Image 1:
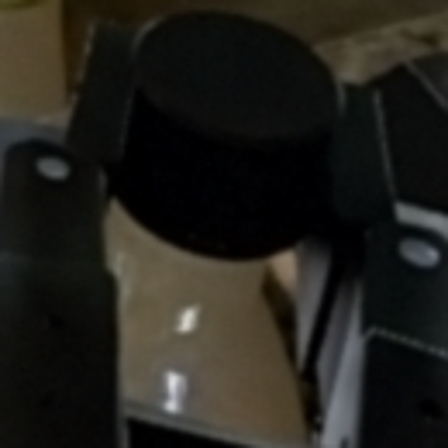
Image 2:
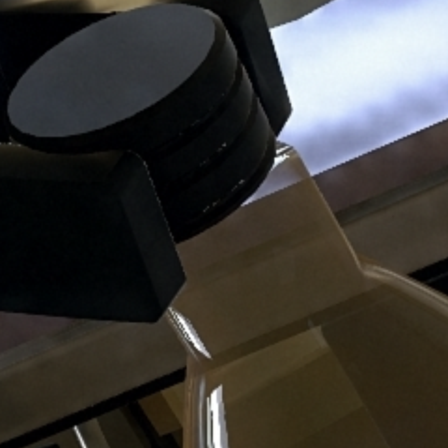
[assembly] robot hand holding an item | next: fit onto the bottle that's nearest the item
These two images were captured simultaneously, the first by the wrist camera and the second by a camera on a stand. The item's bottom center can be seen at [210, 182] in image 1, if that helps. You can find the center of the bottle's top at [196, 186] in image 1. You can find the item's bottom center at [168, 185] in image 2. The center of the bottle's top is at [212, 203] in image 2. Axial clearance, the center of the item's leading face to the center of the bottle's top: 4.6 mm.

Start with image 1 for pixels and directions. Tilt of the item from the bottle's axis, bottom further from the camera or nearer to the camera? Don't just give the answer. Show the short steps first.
Bottom at [210, 182]
10 mm back along its center line: [225, 120]
If it were straight, that would be at [225, 125]
The difference has a component of 4.7 px further from the camera
At about 5.05 px/mm, that's 4.7 / 5.05 = 0.9 mm
Its upper end leans asin(0.9 / 10) = 5° that way, so its bottom points nearer to the camera
Final answer: Nearer

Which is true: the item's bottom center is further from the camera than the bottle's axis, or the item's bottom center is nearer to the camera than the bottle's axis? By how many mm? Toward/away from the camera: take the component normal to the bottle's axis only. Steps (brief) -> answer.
Image 1: bottom at [210, 182], bottle at [196, 186]
Image 2: bottom at [168, 185], bottle at [212, 203]
Let g be the gap along the axis, d the offset away from image 1's camera, and s the offset to the right in image 1
s ≈ 1.7 mm
In image 1 it looks 1.0 mm out along the axis: 0.73 g + 0.68 d = 1.0
In image 2 it looks 4.8 mm out along the axis: 0.9 g - 0.33 d - 0.3 s = 4.8
Solving: g = 4.6 mm, d = -3.5 mm
Final answer: Nearer, 3.5 mm

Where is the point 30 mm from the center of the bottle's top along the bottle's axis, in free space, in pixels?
[242, 14]

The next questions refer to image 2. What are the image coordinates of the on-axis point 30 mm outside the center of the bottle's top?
[98, 12]

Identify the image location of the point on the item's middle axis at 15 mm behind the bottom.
[121, 89]

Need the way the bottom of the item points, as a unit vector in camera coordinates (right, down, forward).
[0.36, 0.80, 0.48]

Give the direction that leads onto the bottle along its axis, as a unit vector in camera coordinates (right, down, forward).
[0.44, 0.79, 0.43]

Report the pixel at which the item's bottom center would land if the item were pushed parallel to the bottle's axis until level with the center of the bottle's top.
[185, 213]

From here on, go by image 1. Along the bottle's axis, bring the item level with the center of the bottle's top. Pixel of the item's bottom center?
[203, 207]
